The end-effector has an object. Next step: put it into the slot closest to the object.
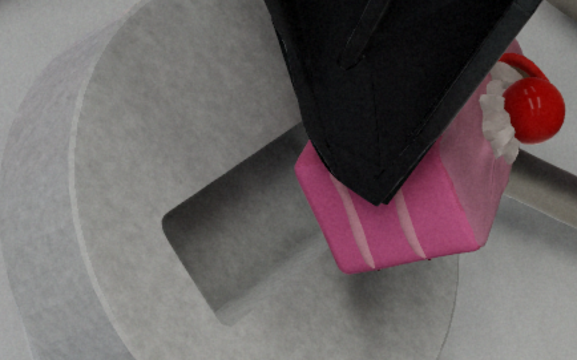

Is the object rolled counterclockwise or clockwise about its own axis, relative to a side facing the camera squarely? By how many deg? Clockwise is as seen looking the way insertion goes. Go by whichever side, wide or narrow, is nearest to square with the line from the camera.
Counterclockwise, 26.4°
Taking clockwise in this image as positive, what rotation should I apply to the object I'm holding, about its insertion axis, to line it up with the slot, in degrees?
+10.1°
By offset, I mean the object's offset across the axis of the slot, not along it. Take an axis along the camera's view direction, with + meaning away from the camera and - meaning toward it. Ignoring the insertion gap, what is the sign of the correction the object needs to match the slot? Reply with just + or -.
+
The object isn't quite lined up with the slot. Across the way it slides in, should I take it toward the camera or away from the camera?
away
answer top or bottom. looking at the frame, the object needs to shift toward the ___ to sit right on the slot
bottom
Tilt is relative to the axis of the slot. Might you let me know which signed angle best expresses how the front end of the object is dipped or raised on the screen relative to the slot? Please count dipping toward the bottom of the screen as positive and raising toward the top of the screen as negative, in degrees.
-8.0°
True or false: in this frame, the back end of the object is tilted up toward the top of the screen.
False
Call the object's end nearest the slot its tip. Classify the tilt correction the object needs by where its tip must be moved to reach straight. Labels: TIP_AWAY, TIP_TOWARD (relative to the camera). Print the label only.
TIP_AWAY
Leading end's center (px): (355, 144)
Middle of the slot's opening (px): (283, 207)
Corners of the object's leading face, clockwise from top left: (367, 18), (411, 117), (339, 280), (285, 172)
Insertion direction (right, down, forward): [-0.64, 0.20, 0.74]
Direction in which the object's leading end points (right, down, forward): [-0.88, 0.18, 0.44]
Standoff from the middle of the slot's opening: 36.5 mm
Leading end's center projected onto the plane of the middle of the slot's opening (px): (257, 185)
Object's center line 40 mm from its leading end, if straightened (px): (482, 90)
